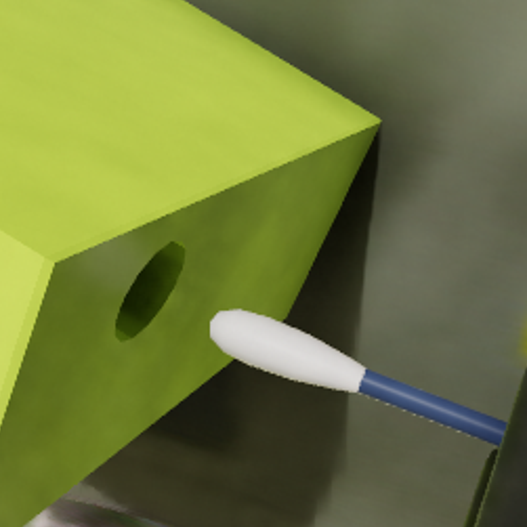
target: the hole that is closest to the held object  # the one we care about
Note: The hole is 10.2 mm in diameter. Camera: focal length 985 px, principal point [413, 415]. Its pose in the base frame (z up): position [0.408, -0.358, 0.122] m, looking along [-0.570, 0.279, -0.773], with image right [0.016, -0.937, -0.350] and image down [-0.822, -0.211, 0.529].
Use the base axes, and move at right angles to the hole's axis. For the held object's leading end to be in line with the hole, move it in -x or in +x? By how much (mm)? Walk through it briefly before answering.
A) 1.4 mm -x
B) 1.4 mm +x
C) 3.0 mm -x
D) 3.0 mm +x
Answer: Move down in the image ≈ 0.4 mm, along [-0.69, 0.30, 0.66]
Move away from the camera ≈ -5.5 mm, along [-0.60, 0.26, -0.75]
x: 0.4 × -0.69 + -5.5 × -0.6 = 3.0 mm
Answer: D

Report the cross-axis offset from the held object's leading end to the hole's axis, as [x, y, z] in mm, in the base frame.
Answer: [3.0, -1.3, 4.4]

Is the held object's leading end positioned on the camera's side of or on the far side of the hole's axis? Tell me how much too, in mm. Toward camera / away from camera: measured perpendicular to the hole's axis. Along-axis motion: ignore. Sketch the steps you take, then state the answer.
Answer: Leading end at [209, 322], hole at [151, 291]
Gap along the axis ≈ 4.3 mm
Pushed straight in, it lands at [169, 297]
Its miss has a component of 19.1 px away from the camera
Scale that way ≈ 3.48 px/mm
Offset = 19.1 / 3.48 = 5.5 mm
Answer: Far side, 5.5 mm

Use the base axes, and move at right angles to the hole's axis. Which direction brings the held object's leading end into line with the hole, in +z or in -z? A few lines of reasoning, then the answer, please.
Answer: Move down in the image ≈ 0.4 mm, along [-0.69, 0.30, 0.66]
Move away from the camera ≈ -5.5 mm, along [-0.60, 0.26, -0.75]
z: 0.4 × 0.66 + -5.5 × -0.75 = 4.4 mm
Answer: +z

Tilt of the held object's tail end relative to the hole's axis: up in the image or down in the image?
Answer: Up

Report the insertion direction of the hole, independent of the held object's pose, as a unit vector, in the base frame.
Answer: [0.40, 0.92, 0.00]
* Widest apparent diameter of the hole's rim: 117 px
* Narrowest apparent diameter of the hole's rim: 37 px
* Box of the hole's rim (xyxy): [115, 240, 185, 341]
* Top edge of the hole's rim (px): [182, 241]
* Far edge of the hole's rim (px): [166, 300]
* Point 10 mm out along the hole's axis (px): [249, 351]
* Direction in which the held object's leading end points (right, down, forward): [-0.93, -0.36, 0.03]
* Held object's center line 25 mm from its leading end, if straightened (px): [442, 465]
